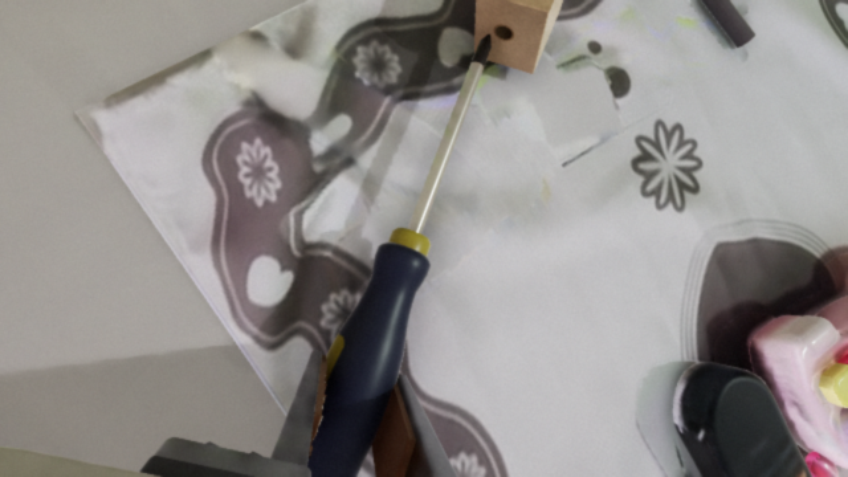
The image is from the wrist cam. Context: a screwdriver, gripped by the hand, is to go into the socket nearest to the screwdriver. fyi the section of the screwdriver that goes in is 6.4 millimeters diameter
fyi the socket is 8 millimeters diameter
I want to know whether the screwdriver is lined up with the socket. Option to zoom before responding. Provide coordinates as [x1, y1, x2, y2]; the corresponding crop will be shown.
[400, 0, 540, 140]
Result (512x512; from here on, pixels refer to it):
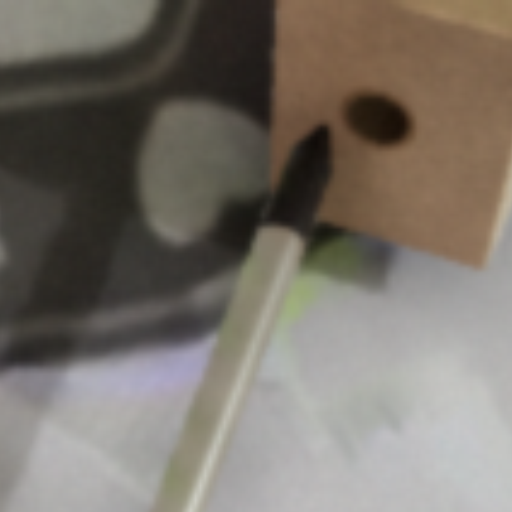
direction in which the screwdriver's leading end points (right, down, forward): [0.35, -0.92, 0.19]
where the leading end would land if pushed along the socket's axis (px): (330, 114)
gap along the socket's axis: 2 mm

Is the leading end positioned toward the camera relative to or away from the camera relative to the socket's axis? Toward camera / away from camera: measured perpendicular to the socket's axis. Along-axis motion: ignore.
away

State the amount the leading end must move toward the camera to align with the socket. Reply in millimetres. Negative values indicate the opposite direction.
+3
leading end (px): (324, 128)
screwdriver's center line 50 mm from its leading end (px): (191, 475)

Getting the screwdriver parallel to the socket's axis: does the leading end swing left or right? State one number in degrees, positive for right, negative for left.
+3.0

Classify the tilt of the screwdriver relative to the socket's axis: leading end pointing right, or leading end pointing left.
left
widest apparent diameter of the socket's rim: 64 px
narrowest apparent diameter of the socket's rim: 45 px
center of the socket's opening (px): (378, 119)
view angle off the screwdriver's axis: 51.9°

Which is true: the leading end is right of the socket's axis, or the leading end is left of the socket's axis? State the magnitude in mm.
left, 6 mm

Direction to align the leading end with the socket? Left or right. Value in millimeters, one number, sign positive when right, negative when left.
+6
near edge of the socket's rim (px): (388, 98)
